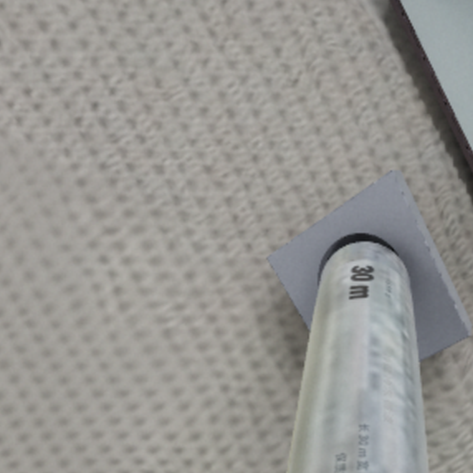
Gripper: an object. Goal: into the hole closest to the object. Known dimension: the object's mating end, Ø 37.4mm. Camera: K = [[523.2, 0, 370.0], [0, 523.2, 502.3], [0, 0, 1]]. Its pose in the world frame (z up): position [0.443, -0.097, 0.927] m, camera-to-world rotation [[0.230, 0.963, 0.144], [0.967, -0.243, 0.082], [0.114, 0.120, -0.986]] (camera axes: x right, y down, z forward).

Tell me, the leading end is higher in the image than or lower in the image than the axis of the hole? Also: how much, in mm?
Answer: Lower, 0.1 mm
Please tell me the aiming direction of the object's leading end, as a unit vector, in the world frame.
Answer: [-0.62, 0.25, -0.74]
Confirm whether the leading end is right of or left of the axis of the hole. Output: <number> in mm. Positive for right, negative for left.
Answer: 2.9
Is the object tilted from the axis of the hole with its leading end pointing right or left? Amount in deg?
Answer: Left, 10°
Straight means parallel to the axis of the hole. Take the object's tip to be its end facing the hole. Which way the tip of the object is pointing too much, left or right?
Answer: It points too much to the left.
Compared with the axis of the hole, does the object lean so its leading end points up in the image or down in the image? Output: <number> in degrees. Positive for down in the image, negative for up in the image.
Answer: -17
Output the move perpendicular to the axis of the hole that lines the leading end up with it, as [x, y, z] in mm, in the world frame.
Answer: [-1.0, -2.6, -0.8]
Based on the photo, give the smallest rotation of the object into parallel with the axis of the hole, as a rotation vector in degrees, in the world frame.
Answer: [4, -17, -9]
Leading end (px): (365, 286)
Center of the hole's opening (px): (361, 283)
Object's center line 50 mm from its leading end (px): (362, 354)
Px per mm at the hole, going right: 2.3
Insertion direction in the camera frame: [0.20, -0.51, 0.84]
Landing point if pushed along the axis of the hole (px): (368, 284)
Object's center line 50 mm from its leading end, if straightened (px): (334, 311)
